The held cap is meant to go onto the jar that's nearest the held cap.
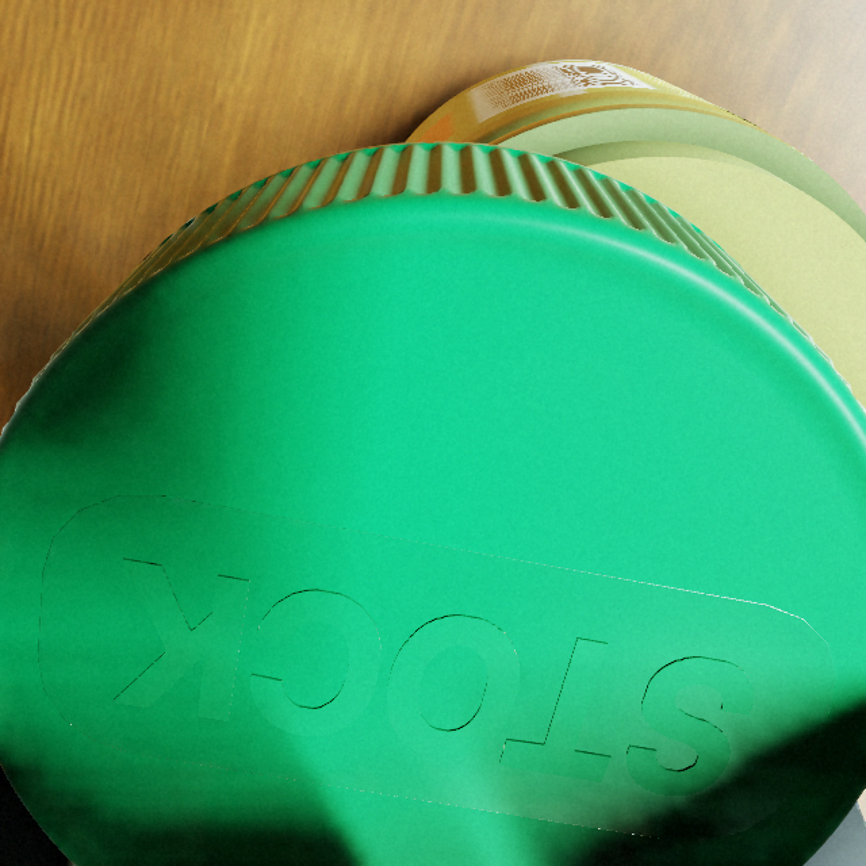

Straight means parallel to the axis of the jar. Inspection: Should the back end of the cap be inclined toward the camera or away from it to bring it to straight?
The back end should be inclined 2° away from the camera.
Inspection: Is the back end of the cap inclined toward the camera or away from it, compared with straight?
The back end is inclined 2° toward the camera.
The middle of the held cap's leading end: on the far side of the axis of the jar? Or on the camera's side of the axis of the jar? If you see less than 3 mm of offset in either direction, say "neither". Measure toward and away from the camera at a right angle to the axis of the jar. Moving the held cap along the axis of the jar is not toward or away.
camera's side
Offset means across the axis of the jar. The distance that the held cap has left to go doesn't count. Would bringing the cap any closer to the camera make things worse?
Yes
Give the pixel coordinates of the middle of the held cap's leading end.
[438, 540]
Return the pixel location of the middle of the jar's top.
[636, 443]
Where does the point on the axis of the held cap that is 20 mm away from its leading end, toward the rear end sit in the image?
[438, 684]
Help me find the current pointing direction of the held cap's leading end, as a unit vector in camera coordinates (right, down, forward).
[0.00, -0.39, 0.92]
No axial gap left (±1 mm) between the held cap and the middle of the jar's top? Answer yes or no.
no
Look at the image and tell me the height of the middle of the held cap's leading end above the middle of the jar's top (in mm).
20.6 mm
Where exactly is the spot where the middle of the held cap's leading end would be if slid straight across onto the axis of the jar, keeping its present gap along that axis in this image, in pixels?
[681, 545]
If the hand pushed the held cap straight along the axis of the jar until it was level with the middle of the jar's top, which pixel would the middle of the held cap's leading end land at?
[436, 439]
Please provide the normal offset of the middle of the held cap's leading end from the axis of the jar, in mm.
21.3 mm
